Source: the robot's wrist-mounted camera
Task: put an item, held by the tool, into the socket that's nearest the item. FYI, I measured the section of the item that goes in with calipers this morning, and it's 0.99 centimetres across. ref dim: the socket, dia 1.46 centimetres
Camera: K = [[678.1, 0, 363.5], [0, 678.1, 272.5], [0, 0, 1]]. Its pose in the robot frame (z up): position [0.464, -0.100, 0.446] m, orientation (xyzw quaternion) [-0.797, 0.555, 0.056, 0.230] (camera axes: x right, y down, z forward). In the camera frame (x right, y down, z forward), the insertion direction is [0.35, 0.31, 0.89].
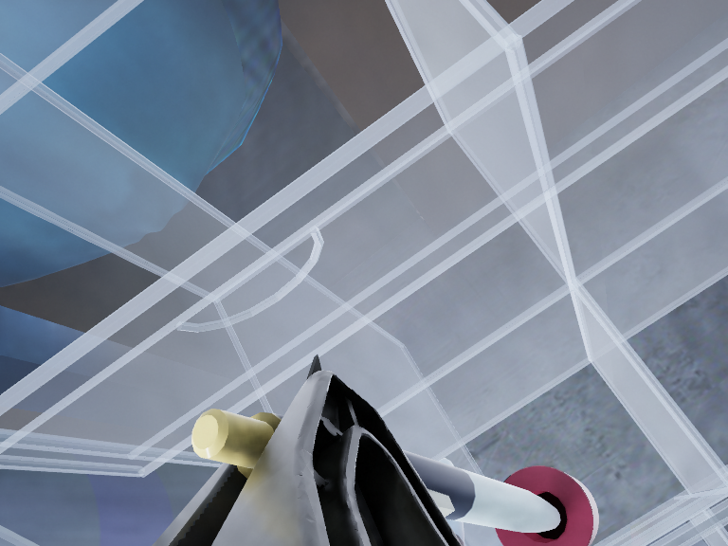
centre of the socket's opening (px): [541, 516]
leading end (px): [556, 519]
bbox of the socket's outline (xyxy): [516, 490, 566, 543]
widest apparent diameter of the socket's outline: 54 px
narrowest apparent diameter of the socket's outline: 48 px
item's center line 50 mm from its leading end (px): [492, 502]
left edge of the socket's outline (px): [516, 516]
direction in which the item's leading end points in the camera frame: [0.52, 0.36, 0.78]
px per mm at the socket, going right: 3.5

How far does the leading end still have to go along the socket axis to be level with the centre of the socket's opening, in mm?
Hard to tell when looking along the axis: roughly 0 to 17 mm. A side view would settle it.
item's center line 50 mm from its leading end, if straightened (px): [535, 523]
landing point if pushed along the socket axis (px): [556, 519]

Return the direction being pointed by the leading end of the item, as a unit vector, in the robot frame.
[0.00, -0.21, -0.98]

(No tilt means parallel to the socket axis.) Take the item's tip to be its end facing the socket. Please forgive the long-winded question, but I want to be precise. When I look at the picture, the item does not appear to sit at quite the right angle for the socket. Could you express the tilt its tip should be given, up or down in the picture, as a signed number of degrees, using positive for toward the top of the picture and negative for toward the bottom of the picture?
+5.0°

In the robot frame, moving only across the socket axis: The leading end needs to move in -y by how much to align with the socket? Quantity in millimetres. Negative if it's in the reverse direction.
-4.1

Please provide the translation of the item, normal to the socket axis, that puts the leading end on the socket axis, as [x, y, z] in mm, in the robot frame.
[-1.0, 4.1, 0.0]

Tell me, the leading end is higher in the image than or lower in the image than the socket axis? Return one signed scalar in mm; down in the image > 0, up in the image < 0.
+0.8

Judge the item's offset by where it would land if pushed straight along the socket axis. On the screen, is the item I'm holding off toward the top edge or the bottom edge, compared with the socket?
bottom

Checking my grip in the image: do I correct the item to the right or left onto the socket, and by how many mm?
Left, 4.1 mm

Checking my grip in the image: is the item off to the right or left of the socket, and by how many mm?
Right, 4.1 mm

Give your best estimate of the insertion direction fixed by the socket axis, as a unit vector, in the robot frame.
[0.00, 0.00, -1.00]

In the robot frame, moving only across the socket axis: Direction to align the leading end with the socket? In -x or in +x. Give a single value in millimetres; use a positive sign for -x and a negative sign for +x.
+1.0
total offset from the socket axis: 4.2 mm
